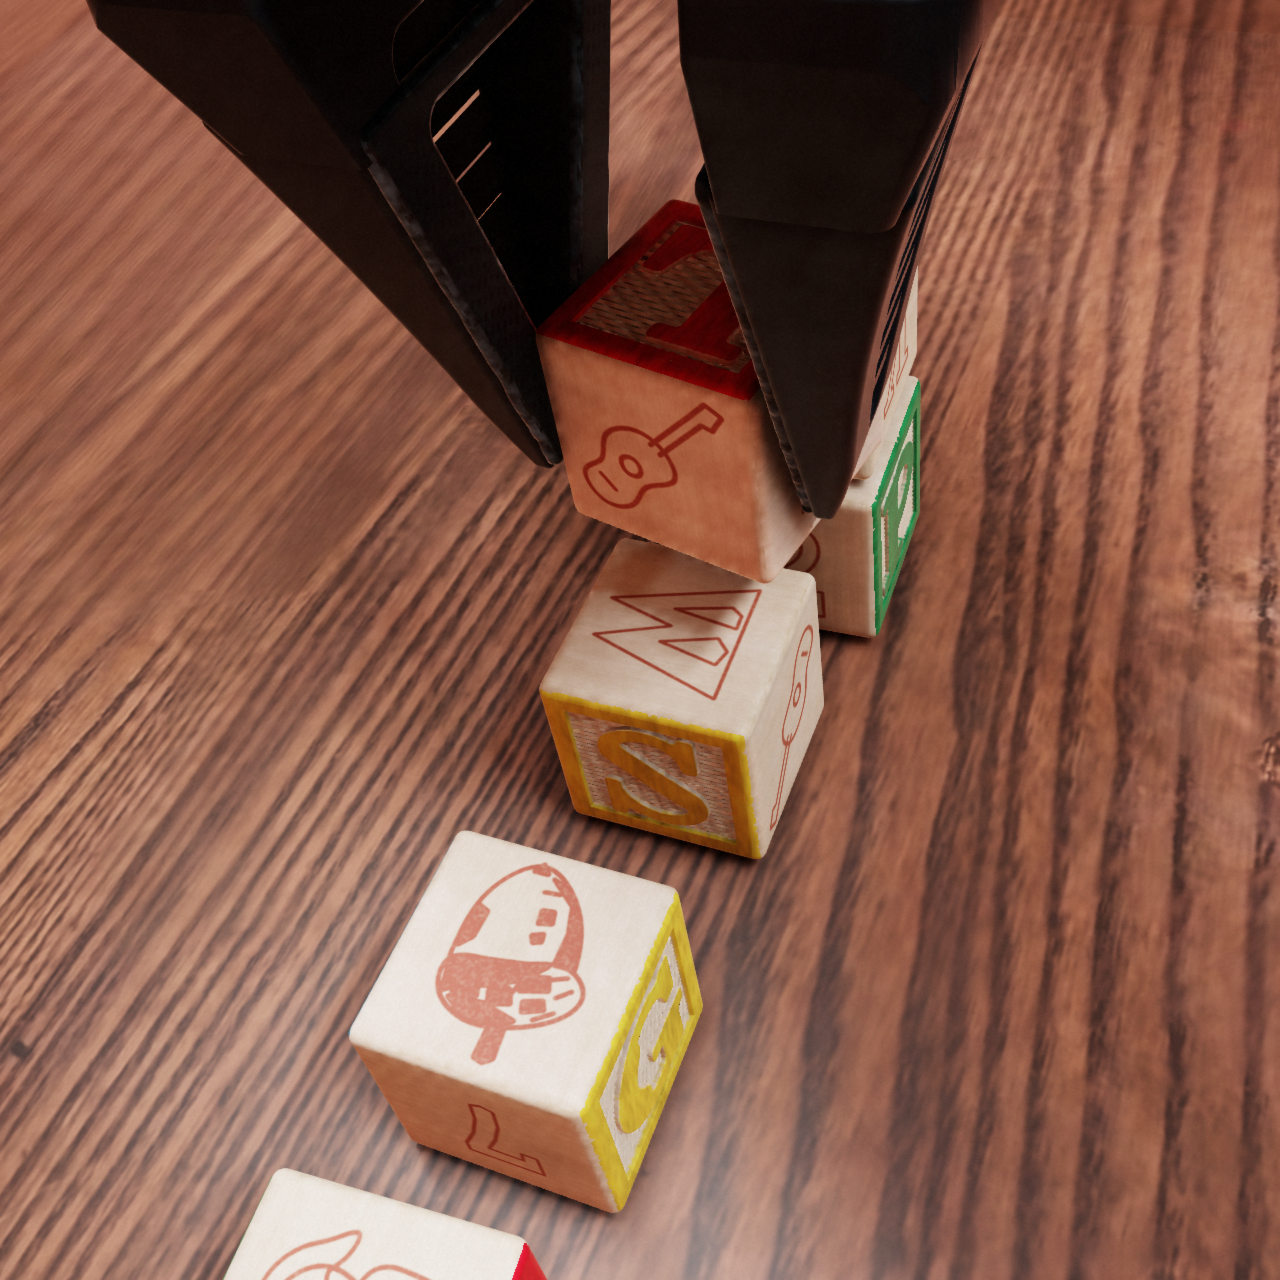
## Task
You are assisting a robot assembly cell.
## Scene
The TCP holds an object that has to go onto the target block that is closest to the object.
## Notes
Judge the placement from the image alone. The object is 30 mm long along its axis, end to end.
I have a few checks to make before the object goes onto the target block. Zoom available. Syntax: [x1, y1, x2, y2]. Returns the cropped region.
[400, 120, 1070, 790]
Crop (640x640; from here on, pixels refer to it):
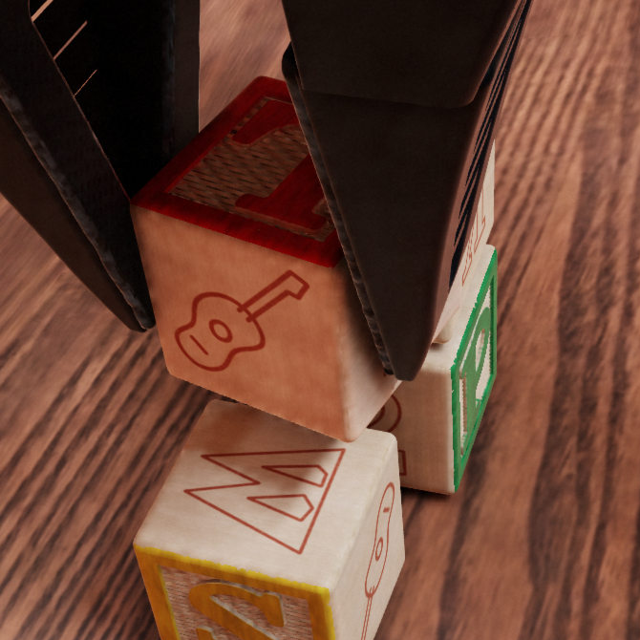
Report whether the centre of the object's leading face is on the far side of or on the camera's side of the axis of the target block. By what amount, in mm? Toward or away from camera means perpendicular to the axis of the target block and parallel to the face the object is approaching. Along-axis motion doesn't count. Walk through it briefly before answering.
Leading end at (315, 341), target block at (265, 485)
Gap along the axis ≈ 17.0 mm
Pushed straight on, it lands at (326, 427)
Its miss has a component of 48.1 px away from the camera
Scale that way ≈ 5.12 px/mm
Offset = 48.1 / 5.12 = 9.4 mm
So: 9.4 mm to the far side
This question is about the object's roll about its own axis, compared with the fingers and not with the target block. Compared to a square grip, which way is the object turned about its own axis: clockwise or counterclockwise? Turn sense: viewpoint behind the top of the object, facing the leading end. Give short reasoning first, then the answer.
Across its leading end, its midline runs from (225, 310) to (411, 375)
Square in the fingers, that would run from (215, 324) to (420, 360)
So it's rolled about 12° clockwise
So: Clockwise
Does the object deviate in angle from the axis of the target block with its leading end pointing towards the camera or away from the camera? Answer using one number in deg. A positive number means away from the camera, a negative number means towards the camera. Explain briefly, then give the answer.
Leading end at (315, 341)
20 mm back along its center line: (300, 225)
If it were straight, that would be at (301, 225)
The difference has a component of 0.5 px towards the camera
At about 4.98 px/mm, that's 0.5 / 4.98 = 0.1 mm
Its top leans asin(0.1 / 20) = 0° that way
So: 0
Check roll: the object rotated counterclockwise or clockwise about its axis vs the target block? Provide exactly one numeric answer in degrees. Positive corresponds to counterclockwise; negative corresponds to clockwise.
-12
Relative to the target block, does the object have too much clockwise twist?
Yes.
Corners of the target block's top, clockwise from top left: (208, 393), (399, 429), (330, 590), (127, 542)
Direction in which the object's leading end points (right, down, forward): [0.14, 0.65, 0.75]
